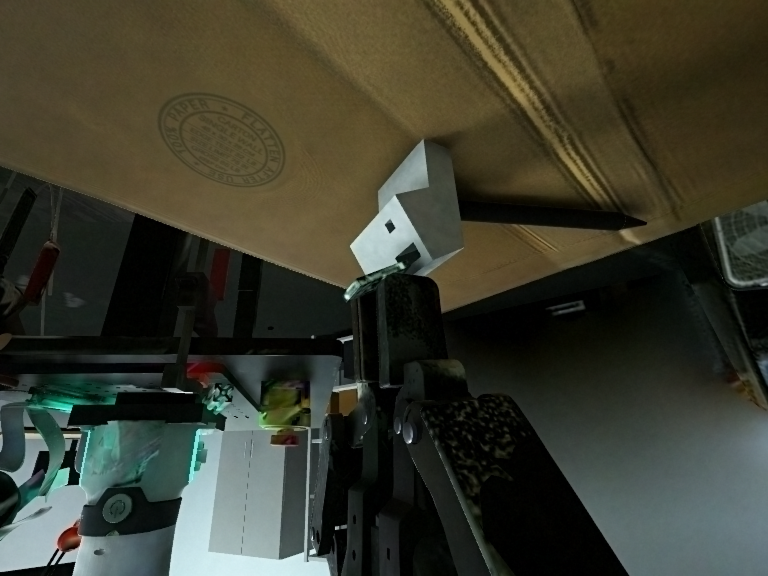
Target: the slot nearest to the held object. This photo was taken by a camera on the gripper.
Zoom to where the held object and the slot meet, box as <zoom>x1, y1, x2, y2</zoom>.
<zoom>330, 200, 460, 330</zoom>
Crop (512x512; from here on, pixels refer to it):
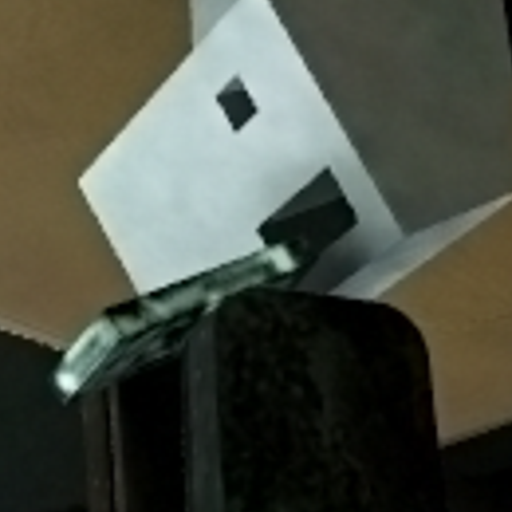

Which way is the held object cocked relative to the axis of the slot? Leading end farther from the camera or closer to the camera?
closer

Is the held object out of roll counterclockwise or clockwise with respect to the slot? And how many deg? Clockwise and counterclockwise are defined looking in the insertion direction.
counterclockwise, 11 deg

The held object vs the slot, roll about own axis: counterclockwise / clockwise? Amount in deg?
counterclockwise, 11 deg

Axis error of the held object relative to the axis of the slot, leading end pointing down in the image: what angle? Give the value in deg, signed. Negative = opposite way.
0

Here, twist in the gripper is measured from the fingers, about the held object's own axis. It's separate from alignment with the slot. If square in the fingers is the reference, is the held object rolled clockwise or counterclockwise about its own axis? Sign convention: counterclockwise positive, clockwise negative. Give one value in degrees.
11

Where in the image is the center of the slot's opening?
(306, 225)

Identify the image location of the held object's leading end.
(293, 275)

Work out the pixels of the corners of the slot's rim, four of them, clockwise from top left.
(255, 228), (327, 165), (360, 221), (285, 281)

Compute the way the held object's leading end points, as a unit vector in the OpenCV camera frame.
[0.78, -0.33, 0.53]

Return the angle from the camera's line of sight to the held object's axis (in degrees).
54 deg

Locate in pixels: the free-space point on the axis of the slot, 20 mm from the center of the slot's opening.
(150, 283)

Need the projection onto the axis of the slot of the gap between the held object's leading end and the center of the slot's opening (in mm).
4 mm

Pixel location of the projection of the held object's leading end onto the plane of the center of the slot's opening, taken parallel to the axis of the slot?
(322, 263)

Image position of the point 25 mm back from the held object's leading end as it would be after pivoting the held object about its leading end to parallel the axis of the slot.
(89, 358)

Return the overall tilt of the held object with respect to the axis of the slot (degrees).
6 deg
